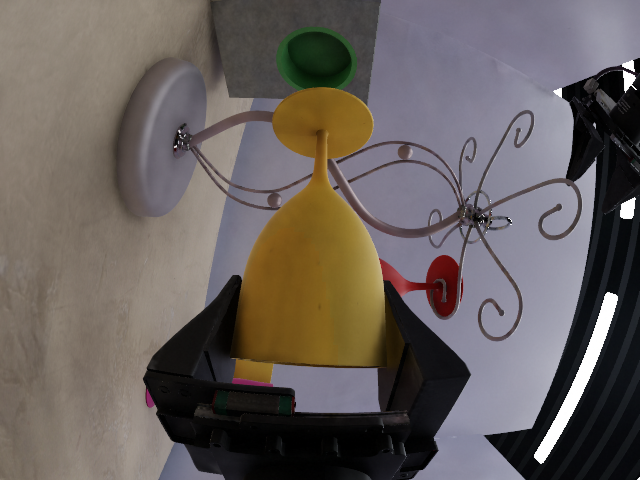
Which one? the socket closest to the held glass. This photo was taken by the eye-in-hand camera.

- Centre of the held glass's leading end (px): [322, 124]
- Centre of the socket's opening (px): [316, 62]
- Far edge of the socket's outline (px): [309, 90]
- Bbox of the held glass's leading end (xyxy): [272, 86, 373, 156]
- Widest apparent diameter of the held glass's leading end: 101 px
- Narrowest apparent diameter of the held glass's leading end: 69 px
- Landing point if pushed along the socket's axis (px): [338, 50]
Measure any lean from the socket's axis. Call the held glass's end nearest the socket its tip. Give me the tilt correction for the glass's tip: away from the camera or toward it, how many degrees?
Away from the camera, 5.1°
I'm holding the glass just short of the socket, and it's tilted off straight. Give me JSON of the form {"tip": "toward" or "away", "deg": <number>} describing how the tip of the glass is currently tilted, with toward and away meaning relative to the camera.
{"tip": "toward", "deg": 5.1}
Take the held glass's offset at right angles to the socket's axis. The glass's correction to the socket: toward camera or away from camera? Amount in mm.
Away from camera, 22.3 mm.
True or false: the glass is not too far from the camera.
True
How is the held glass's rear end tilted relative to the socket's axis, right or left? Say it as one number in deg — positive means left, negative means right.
-5.6
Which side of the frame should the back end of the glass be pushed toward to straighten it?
Left
